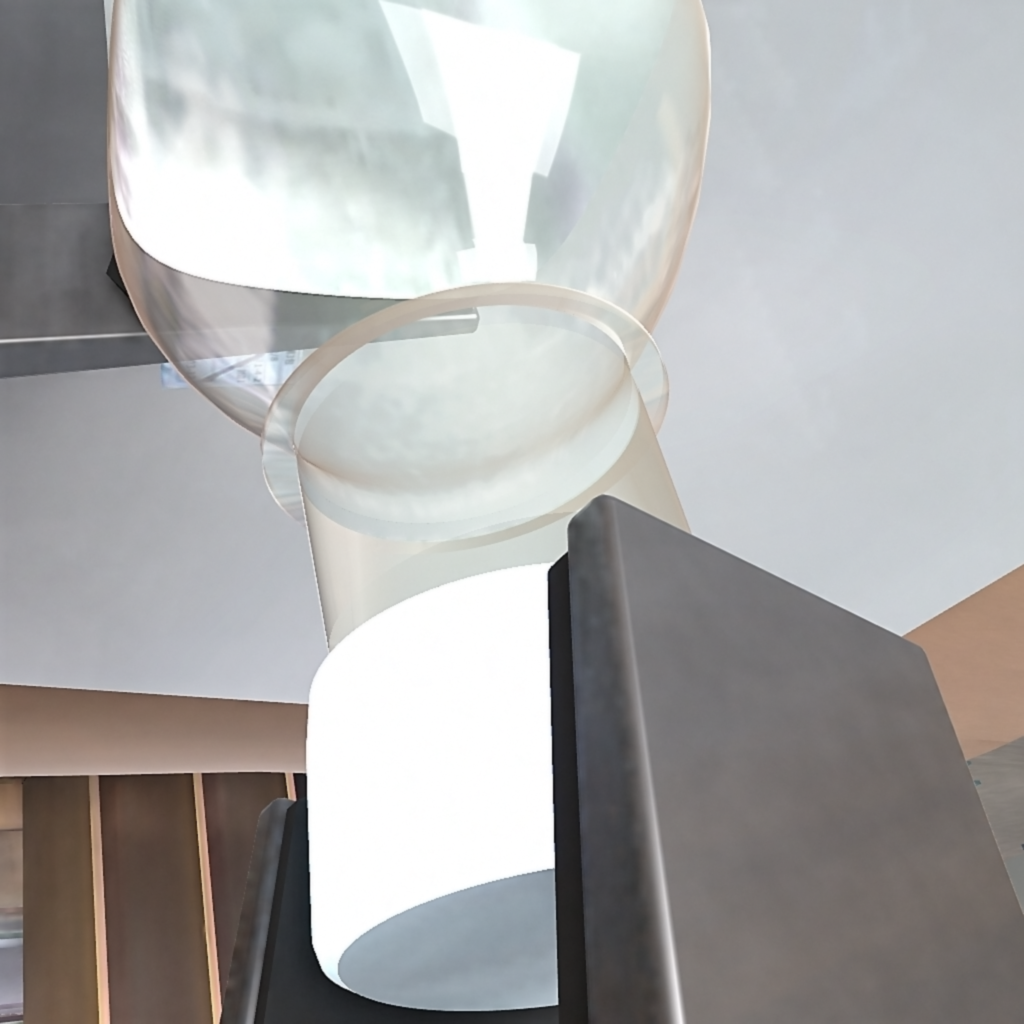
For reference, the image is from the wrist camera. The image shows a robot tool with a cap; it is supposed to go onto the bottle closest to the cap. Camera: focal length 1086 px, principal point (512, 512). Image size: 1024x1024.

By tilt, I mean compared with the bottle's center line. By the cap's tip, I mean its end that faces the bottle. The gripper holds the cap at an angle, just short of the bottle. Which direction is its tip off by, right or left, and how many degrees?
Right, 5 degrees
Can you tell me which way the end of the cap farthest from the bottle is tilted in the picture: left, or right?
Left
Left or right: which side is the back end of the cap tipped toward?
Left
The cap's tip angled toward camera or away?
away
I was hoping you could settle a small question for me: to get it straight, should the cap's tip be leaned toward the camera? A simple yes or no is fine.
Yes
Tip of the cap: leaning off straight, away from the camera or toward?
Away
